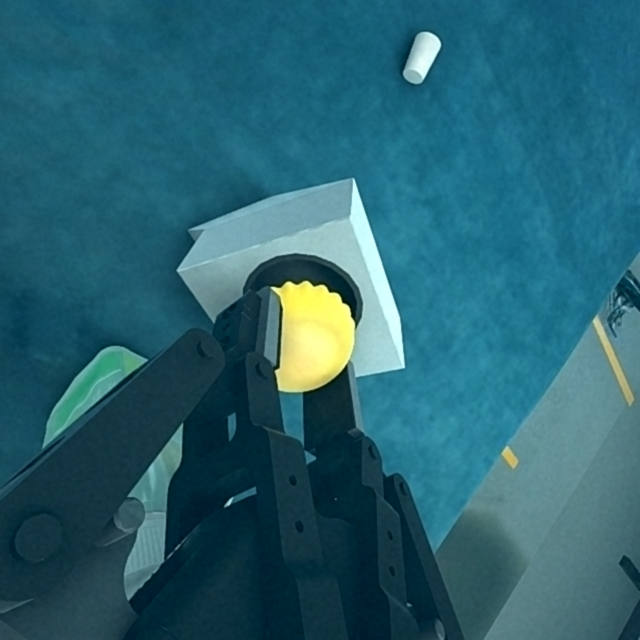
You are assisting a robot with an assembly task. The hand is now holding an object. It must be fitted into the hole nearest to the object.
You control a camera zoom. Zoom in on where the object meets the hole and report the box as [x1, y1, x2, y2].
[190, 210, 410, 430]
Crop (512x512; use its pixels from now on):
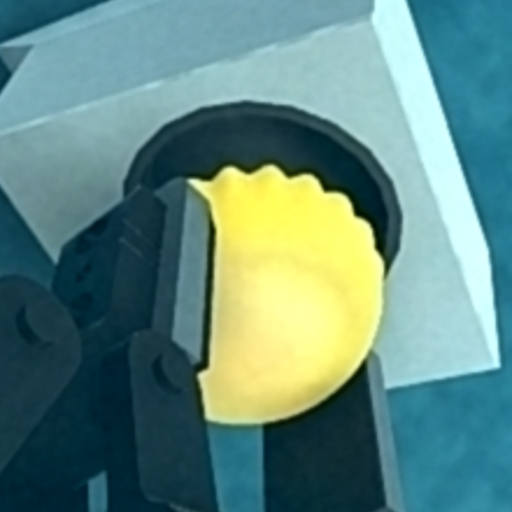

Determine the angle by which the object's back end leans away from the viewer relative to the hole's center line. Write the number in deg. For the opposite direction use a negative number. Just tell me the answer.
-11

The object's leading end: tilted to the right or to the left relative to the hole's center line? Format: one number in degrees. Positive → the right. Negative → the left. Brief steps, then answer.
Leading end at (244, 276)
20 mm back along its center line: (261, 346)
If it were straight, that would be at (226, 359)
The difference has a component of 31.9 px to the right
At about 6.35 px/mm, that's 31.9 / 6.35 = 5.0 mm
Its back end leans asin(5.0 / 20) = 14° that way, so its leading end points to the left
Answer: -14
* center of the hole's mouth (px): (261, 224)
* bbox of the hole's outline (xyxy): [135, 115, 387, 316]
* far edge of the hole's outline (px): (241, 313)
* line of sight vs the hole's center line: 39°
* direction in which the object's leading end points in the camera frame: [-0.19, -0.53, 0.83]
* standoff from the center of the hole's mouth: 15.0 mm
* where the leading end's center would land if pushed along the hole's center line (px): (255, 224)
